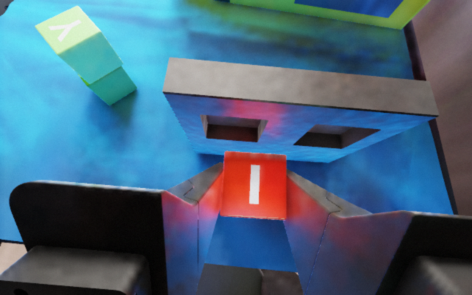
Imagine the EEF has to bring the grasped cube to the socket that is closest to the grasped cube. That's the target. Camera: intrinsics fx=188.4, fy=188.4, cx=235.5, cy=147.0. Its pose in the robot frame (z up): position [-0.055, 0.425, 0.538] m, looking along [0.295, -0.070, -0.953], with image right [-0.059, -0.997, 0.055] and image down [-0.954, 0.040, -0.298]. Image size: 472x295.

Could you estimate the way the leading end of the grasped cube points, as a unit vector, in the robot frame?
[0.99, -0.12, 0.08]
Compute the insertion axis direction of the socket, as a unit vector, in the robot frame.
[0.99, -0.12, 0.00]
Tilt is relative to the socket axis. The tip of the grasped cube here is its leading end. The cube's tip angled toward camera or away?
toward
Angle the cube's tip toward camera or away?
away
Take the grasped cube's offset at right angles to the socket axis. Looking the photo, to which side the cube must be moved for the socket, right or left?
Left
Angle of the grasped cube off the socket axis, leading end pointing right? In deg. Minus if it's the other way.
0
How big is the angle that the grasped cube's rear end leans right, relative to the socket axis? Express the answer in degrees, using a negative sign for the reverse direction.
0
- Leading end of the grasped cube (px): (252, 157)
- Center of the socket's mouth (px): (233, 130)
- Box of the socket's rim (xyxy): [199, 114, 268, 142]
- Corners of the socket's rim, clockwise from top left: (199, 114), (268, 120), (257, 142), (206, 138)
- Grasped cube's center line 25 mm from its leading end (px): (250, 204)
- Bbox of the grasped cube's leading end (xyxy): [224, 150, 286, 163]
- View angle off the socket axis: 67°
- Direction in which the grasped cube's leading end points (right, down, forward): [0.06, -0.97, 0.23]
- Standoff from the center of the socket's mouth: 16 mm
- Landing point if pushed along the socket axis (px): (253, 131)
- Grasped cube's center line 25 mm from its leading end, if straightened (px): (250, 204)
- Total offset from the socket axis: 12 mm
